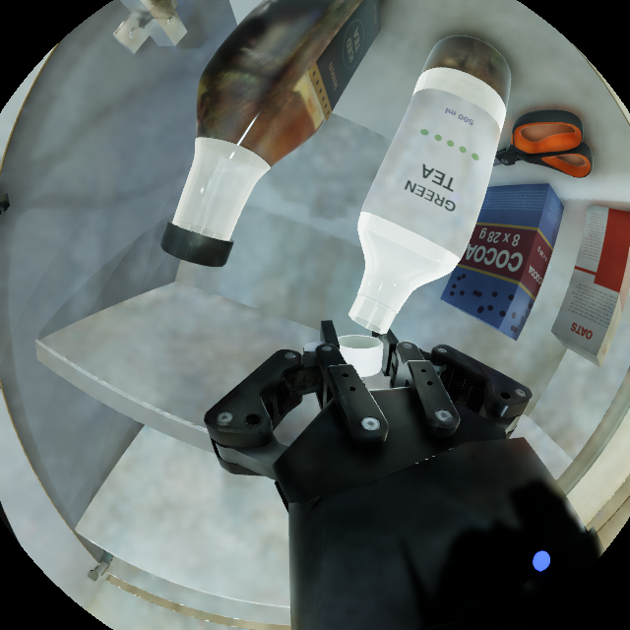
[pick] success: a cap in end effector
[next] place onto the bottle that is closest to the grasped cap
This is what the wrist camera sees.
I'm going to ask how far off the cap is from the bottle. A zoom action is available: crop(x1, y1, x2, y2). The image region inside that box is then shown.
crop(320, 300, 420, 400)
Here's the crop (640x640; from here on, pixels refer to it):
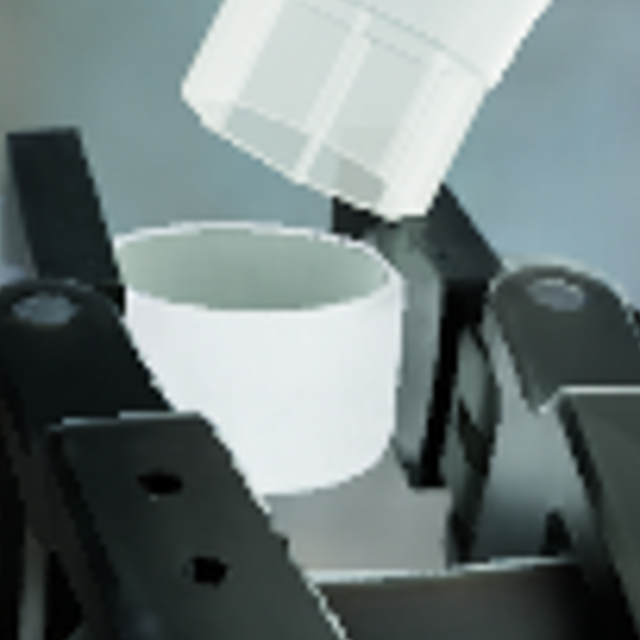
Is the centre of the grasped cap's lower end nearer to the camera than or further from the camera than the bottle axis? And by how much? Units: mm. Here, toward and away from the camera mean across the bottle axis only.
Can't tell exactly from this view: probably between 4.0 mm nearer and 9.0 mm further. I'd look again from closer, or from another side.
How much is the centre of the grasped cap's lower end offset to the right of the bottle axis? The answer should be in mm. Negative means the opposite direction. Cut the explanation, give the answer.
0.0
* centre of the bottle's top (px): [302, 153]
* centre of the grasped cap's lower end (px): [244, 266]
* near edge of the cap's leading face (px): [222, 317]
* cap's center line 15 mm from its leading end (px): [237, 416]
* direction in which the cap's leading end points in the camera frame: [0.00, -0.98, -0.19]
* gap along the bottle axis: 12.0 mm
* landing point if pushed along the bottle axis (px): [302, 153]
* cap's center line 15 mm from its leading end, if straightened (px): [174, 400]
